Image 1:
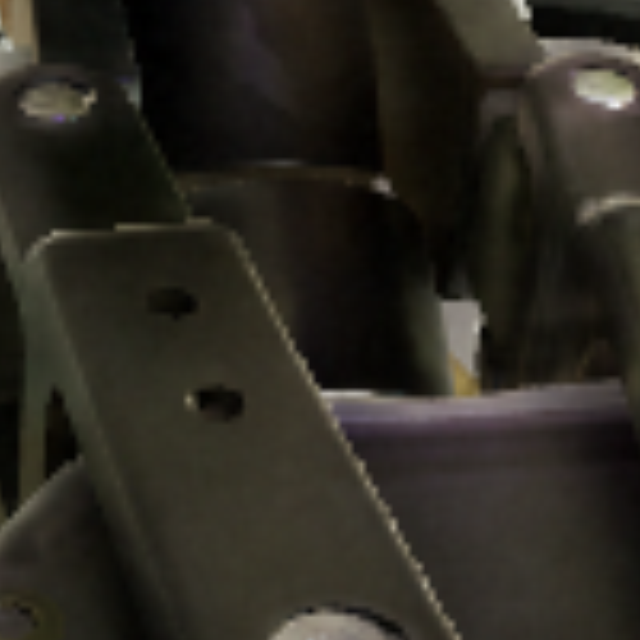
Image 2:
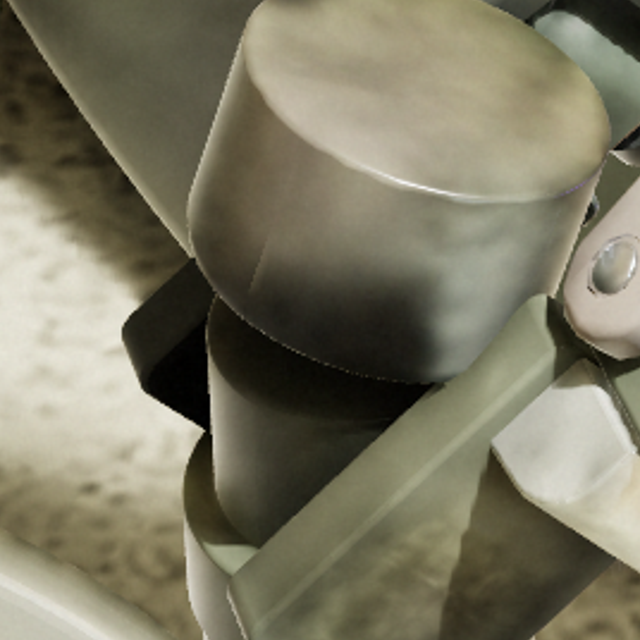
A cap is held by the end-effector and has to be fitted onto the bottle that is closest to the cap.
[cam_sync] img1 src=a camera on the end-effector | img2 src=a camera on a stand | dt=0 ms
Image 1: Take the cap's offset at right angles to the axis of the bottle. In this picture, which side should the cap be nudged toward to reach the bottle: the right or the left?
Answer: It should be nudged toward the left.

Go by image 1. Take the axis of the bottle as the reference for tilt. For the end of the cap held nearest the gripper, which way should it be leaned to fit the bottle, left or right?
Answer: left

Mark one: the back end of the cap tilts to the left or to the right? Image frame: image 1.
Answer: right

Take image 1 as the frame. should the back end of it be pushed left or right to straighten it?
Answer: left

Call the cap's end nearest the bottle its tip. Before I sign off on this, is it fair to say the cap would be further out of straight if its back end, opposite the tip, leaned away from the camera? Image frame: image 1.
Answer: No

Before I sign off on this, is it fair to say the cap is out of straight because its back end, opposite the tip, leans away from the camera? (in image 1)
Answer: No

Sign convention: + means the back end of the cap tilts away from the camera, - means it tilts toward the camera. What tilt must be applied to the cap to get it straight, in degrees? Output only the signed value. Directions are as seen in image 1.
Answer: +19
